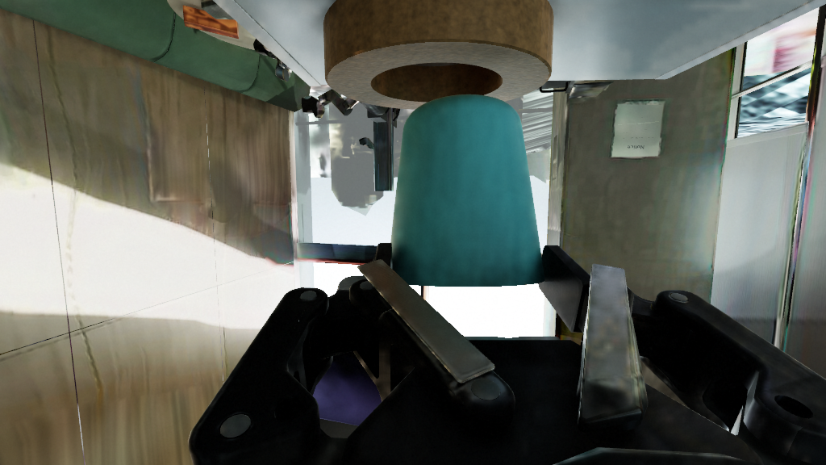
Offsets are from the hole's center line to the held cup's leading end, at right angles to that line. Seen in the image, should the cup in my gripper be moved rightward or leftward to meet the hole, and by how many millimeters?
Leftward, 13 mm

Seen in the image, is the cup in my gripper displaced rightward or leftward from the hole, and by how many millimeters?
Rightward, 13 mm

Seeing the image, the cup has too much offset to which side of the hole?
The right

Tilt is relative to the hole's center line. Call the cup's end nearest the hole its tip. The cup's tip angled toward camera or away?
away

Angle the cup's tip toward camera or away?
toward

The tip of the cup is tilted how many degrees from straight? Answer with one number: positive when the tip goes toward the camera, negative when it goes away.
-9°

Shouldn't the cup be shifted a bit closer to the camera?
No

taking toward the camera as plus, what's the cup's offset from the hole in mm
+4 mm
